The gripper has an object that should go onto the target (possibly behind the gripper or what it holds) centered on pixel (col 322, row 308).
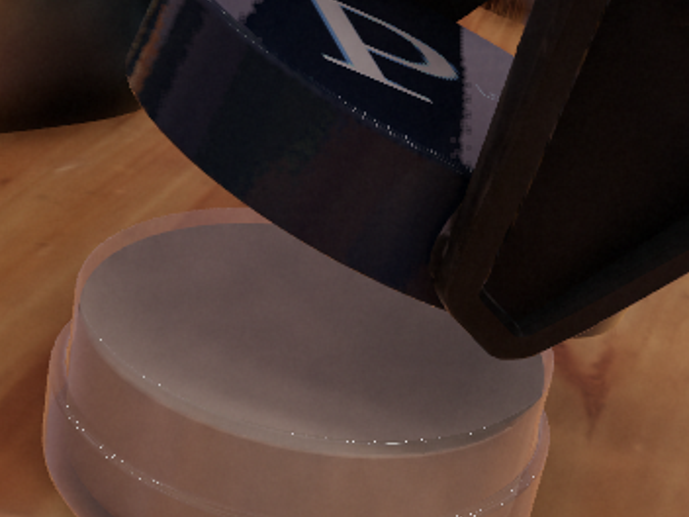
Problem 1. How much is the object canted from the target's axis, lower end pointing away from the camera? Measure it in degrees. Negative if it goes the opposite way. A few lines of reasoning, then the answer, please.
If it were straight, the object would be seen about 69° from end-on
It's seen about 73° from end-on
Its back end leans 73 - 69 = 4° further from the camera, so its lower end points nearer to the camera
Final answer: -4

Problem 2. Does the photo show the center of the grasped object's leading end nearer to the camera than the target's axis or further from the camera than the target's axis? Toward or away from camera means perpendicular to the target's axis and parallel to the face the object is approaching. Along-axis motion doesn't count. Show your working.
Lower end at (385, 176), target at (322, 308)
Gap along the axis ≈ 16.9 mm
Pushed straight on, it lands at (358, 303)
Its miss has a component of 11.9 px further from the camera
Scale that way ≈ 3.74 px/mm
Offset = 11.9 / 3.74 = 3.2 mm
Final answer: Further

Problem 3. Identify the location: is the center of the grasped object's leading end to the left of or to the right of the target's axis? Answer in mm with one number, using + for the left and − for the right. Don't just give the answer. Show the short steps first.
Lower end at (385, 176), target at (322, 308)
Gap along the axis ≈ 16.9 mm
Pushed straight on, it lands at (358, 303)
Its miss has a component of 34.9 px to the right
Scale that way ≈ 8.33 px/mm
Offset = 34.9 / 8.33 = 4.2 mm
Final answer: -4.2

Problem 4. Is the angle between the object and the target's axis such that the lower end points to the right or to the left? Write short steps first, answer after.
Lower end at (385, 176)
10 mm back along its center line: (425, 102)
If it were straight, that would be at (402, 95)
The difference has a component of 24.1 px to the right
At about 8.8 px/mm, that's 24.1 / 8.8 = 2.7 mm
Its back end leans asin(2.7 / 10) = 16° that way, so its lower end points to the left
Final answer: Left

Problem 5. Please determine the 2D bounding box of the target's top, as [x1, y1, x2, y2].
[77, 206, 556, 442]

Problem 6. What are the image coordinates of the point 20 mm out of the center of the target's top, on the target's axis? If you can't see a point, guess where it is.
(352, 153)

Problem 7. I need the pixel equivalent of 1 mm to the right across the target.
8.4

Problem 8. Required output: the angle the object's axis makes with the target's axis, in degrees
16°
